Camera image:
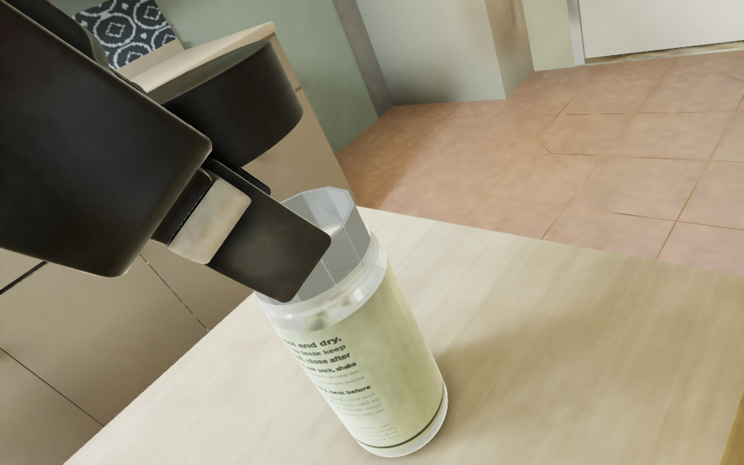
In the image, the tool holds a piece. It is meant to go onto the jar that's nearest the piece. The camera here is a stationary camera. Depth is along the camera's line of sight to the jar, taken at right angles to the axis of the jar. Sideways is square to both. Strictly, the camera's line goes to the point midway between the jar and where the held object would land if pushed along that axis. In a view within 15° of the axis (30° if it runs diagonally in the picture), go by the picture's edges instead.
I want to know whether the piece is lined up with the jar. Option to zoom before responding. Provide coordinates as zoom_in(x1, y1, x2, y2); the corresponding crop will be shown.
zoom_in(70, 20, 460, 410)
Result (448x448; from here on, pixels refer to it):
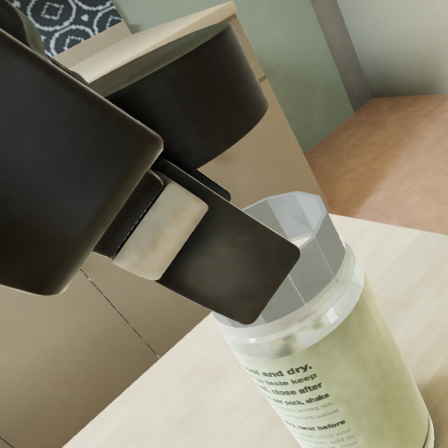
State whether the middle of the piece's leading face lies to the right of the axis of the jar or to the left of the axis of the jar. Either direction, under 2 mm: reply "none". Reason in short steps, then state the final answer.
Bottom at [179, 147], jar at [255, 235]
Gap along the axis ≈ 31.5 mm
Pushed straight on, it lands at [240, 246]
Its miss has a component of 18.5 px to the left
Scale that way ≈ 3.64 px/mm
Offset = 18.5 / 3.64 = 5.1 mm
=> Left
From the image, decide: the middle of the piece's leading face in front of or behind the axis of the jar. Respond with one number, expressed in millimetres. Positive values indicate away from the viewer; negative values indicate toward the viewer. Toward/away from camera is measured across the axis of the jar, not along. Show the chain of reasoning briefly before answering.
Bottom at [179, 147], jar at [255, 235]
Gap along the axis ≈ 31.5 mm
Pushed straight on, it lands at [240, 246]
Its miss has a component of 2.4 px toward the viewer
Scale that way ≈ 1.61 px/mm
Offset = 2.4 / 1.61 = 1.5 mm
=> -1.5
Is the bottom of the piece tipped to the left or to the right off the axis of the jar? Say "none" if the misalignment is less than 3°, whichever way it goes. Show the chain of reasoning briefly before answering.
Bottom at [179, 147]
20 mm back along its center line: [131, 69]
If it were straight, that would be at [131, 69]
The difference has a component of 0.3 px to the right
At about 4.59 px/mm, that's 0.3 / 4.59 = 0.1 mm
Its top leans asin(0.1 / 20) = 0° that way
=> none
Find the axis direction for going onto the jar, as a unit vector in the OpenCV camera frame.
[0.36, 0.77, 0.53]
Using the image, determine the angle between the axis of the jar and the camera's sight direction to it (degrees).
64°
